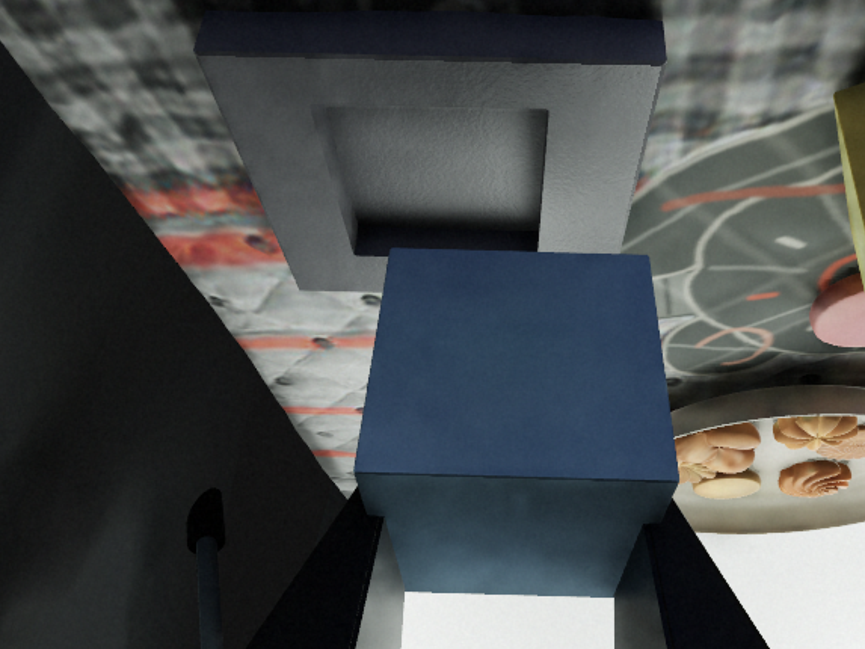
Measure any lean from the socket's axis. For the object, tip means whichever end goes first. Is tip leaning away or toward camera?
away
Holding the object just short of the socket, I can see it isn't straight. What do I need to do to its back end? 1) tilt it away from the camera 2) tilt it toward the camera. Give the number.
1
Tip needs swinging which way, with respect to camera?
Toward the camera.
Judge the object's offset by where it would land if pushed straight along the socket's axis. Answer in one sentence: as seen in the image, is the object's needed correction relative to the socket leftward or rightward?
Its needed correction is leftward.
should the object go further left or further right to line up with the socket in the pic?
further left
